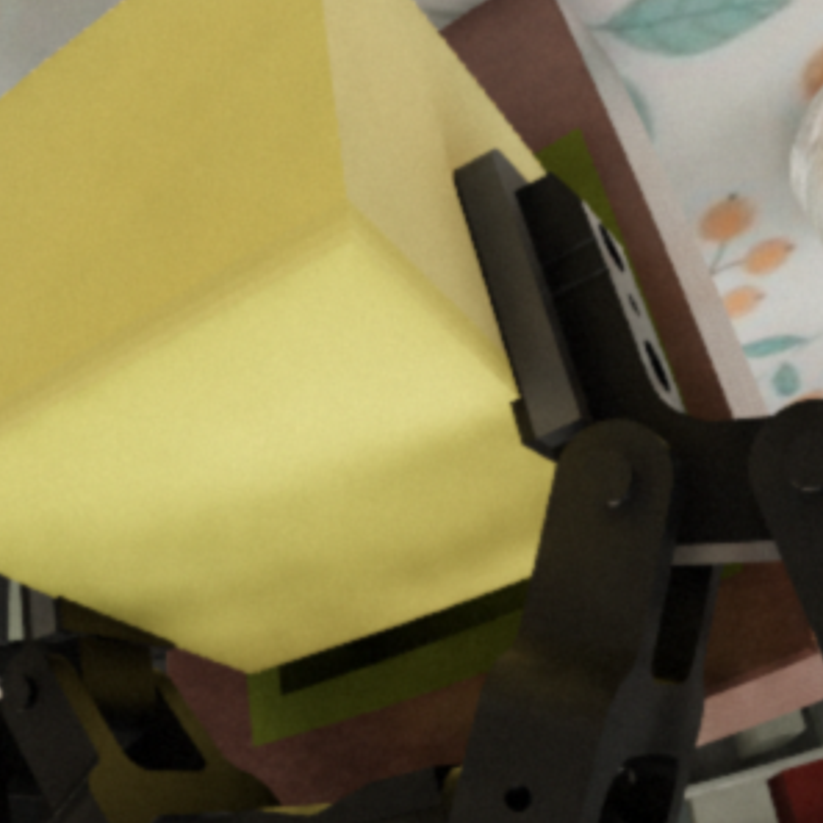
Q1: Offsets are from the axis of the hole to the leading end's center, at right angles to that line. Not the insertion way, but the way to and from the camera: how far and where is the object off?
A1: 4.8 mm too close to the camera
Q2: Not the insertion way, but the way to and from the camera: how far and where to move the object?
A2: 4.8 mm farther from the camera
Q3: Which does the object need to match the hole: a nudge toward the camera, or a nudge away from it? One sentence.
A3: It needs a nudge away from the camera.
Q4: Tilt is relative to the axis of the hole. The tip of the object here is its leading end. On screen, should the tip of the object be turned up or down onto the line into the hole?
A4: up
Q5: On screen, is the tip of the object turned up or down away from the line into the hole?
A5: down
